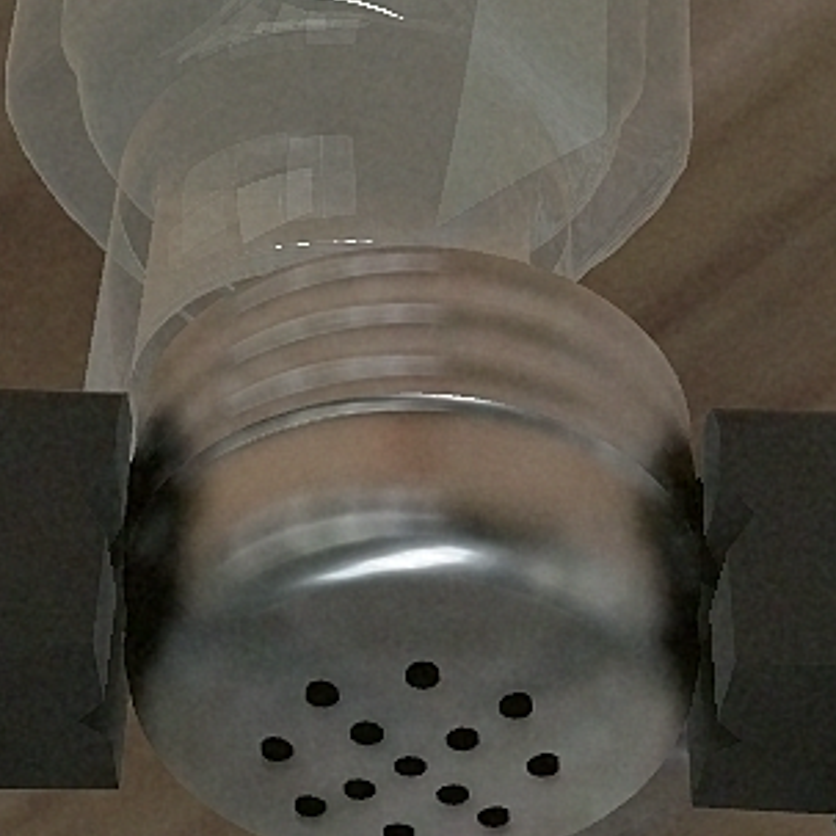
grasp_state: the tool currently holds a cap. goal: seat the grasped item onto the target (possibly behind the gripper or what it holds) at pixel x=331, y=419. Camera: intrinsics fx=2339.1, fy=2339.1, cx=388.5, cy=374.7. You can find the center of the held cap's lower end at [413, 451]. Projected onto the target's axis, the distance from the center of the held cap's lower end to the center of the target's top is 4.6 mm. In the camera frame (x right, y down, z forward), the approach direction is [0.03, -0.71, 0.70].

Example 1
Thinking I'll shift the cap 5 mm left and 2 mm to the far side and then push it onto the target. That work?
Yes. It's already straight, so go ahead.
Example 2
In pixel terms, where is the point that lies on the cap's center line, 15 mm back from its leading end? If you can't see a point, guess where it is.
[411, 652]
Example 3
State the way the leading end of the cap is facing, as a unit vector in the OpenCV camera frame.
[0.01, -0.71, 0.70]
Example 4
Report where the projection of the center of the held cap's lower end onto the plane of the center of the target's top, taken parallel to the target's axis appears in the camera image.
[414, 396]
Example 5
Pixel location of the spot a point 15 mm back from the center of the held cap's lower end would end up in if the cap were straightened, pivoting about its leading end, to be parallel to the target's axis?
[407, 652]
